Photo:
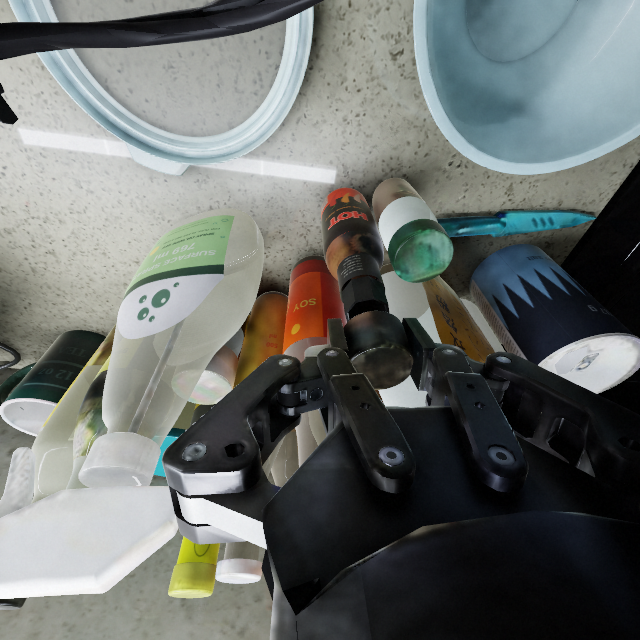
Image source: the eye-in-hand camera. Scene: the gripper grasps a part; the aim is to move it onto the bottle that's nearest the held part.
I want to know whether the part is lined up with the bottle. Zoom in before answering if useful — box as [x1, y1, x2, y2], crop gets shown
[300, 230, 450, 380]
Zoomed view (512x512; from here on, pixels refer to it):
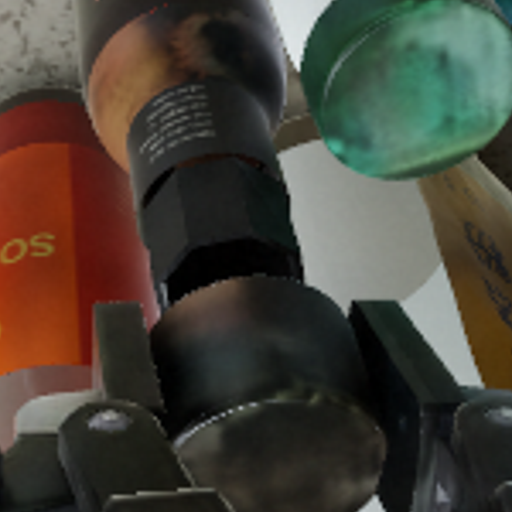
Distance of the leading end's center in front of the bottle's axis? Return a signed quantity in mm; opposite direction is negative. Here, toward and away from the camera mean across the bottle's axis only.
6.9
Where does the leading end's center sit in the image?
[246, 357]
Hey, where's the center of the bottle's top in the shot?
[230, 291]
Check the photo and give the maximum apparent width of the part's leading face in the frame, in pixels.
216 px
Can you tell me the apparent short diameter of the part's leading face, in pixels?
153 px
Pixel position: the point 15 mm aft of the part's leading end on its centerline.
[260, 427]
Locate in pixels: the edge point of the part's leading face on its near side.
[229, 277]
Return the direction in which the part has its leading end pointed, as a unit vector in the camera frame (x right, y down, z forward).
[-0.02, -0.65, 0.76]
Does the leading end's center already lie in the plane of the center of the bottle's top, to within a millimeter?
no
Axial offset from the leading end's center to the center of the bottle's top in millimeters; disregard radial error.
23.4 mm
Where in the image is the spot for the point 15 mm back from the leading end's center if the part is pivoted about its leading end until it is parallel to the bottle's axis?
[261, 428]
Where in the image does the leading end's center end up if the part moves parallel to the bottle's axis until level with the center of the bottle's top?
[225, 262]
